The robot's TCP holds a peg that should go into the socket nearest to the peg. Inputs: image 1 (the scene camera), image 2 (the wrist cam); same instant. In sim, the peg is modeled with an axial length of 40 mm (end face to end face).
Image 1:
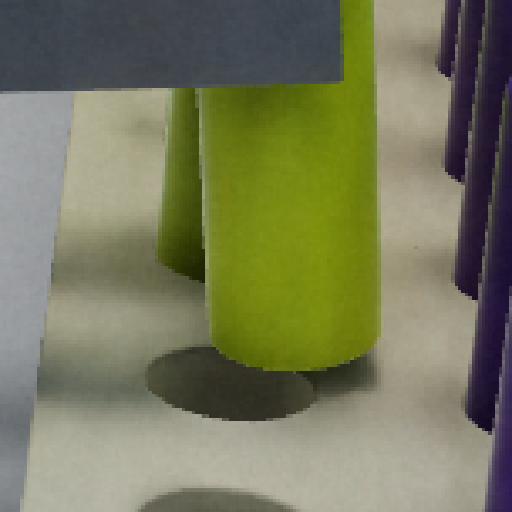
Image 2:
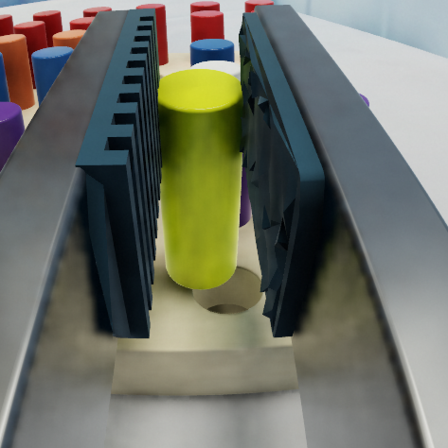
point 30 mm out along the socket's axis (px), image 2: (230, 155)
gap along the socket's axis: 2 mm
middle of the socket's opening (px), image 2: (227, 287)
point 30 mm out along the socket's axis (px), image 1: (265, 40)
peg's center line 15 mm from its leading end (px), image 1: (289, 170)
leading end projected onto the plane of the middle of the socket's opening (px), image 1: (293, 361)
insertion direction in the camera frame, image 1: [-0.13, 0.89, 0.45]

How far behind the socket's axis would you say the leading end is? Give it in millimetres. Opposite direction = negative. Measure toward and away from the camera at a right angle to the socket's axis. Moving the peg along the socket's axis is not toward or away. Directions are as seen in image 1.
+5

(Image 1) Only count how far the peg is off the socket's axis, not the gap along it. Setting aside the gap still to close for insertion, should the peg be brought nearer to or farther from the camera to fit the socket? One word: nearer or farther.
nearer
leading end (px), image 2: (201, 264)
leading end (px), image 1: (296, 336)

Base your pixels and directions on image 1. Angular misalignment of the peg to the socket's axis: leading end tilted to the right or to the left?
right

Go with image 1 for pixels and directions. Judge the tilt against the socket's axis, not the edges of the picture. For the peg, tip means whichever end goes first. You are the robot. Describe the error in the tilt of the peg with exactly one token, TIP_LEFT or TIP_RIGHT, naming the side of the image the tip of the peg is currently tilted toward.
TIP_RIGHT
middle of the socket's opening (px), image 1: (231, 381)
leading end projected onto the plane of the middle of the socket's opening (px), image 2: (201, 272)

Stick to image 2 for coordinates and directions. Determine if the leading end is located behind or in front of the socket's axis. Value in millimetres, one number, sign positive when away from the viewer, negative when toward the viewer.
+5

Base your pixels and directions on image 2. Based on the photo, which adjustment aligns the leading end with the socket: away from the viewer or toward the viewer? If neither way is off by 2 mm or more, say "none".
toward

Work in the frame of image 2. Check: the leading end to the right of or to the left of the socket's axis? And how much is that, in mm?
left, 5 mm

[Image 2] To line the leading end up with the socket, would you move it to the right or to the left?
right
